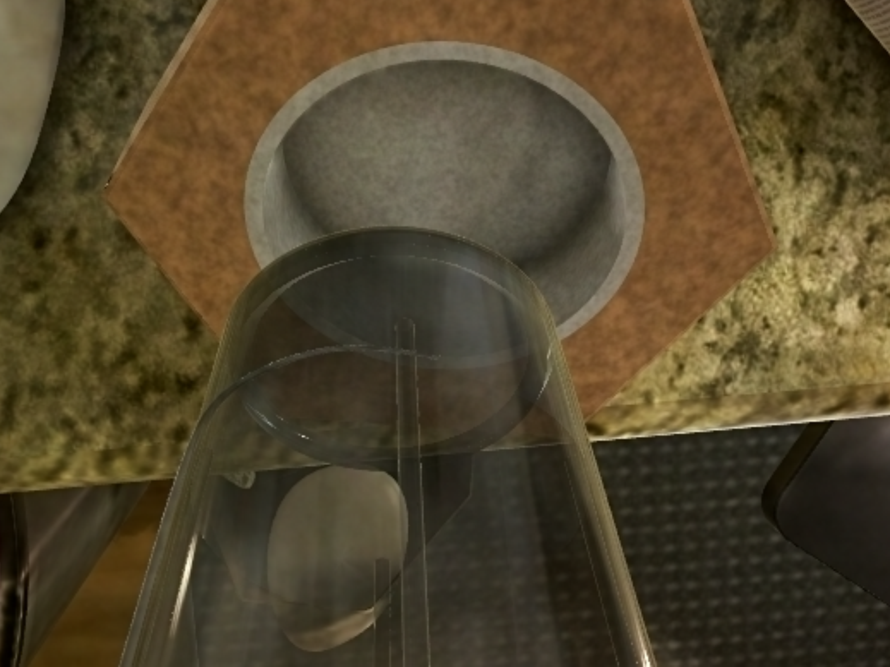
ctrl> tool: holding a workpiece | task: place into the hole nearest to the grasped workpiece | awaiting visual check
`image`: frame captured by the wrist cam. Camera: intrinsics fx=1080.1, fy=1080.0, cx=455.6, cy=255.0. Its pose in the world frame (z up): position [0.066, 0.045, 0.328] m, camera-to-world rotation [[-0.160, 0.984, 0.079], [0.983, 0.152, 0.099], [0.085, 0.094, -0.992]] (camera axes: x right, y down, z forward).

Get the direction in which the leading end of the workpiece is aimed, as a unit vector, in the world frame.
[-0.57, -0.08, -0.82]
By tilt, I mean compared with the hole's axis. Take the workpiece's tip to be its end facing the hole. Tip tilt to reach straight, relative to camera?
3° away from the camera.
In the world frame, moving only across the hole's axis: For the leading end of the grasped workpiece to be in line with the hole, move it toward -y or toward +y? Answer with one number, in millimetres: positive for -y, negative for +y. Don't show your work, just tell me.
-7.5
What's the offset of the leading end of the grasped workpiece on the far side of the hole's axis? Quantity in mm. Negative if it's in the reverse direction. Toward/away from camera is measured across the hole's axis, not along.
20.8
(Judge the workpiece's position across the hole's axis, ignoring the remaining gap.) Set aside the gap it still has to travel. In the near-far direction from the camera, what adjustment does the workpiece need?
Move it nearer the camera.
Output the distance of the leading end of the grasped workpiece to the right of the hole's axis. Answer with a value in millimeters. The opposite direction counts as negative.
-9.8
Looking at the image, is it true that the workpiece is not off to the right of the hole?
Yes
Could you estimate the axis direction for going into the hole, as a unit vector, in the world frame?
[-0.53, 0.00, -0.85]
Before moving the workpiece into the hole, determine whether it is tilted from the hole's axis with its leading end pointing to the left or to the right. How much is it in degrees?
4° left
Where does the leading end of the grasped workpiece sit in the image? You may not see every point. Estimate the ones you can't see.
(391, 346)
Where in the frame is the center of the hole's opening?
(444, 223)
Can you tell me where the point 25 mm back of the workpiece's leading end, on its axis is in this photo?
(392, 435)
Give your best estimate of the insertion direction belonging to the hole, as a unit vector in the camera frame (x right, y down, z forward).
[0.01, -0.61, 0.80]
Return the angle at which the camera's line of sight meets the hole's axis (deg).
36
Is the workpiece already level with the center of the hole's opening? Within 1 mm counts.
No
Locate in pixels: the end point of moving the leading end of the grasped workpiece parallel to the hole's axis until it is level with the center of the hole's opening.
(395, 293)
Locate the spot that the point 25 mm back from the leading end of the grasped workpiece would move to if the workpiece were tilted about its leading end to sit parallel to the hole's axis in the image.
(383, 430)
